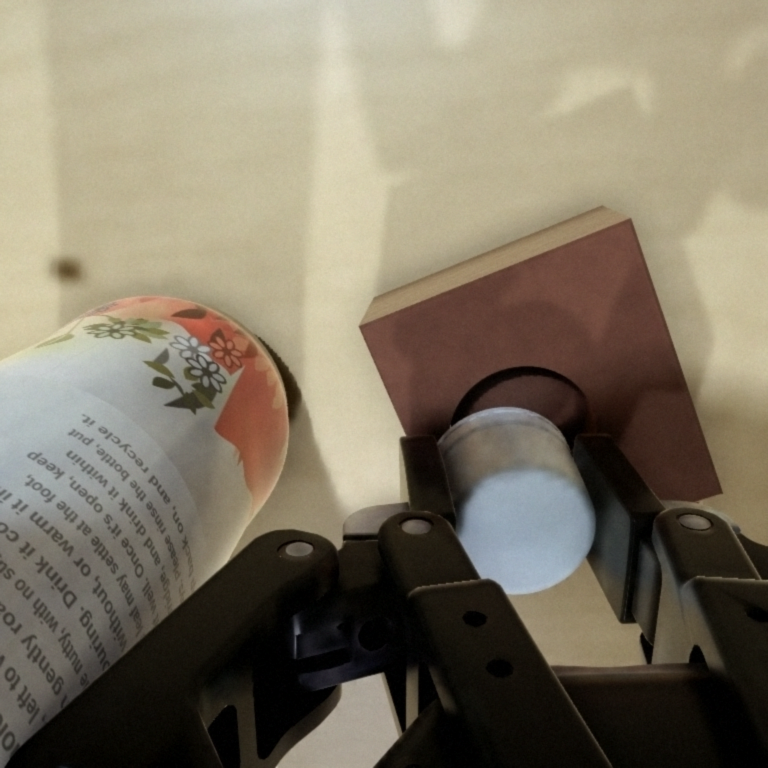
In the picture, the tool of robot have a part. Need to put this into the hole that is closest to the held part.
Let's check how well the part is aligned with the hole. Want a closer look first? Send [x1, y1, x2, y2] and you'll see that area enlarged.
[300, 280, 670, 650]
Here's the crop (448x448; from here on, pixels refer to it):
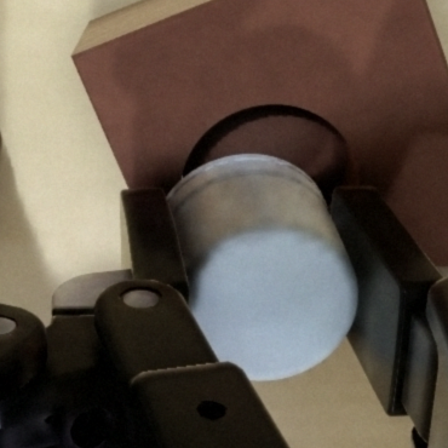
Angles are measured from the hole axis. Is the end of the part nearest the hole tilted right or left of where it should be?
left
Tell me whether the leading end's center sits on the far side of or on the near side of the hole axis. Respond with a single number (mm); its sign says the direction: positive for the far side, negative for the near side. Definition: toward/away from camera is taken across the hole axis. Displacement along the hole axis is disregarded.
5
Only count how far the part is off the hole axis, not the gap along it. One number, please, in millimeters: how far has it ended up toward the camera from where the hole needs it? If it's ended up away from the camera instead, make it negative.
-5 mm
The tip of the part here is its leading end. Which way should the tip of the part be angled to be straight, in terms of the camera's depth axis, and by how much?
Away from the camera, 7°
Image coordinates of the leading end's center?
(240, 231)
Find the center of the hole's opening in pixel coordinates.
(269, 187)
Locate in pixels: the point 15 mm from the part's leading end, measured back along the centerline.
(255, 275)
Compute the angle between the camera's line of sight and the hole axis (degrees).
21
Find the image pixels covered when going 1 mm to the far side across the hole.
5.1
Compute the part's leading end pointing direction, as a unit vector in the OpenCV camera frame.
[-0.03, -0.39, 0.92]
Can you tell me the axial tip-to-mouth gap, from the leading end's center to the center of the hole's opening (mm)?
7
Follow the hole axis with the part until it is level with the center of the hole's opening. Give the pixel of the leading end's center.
(238, 216)
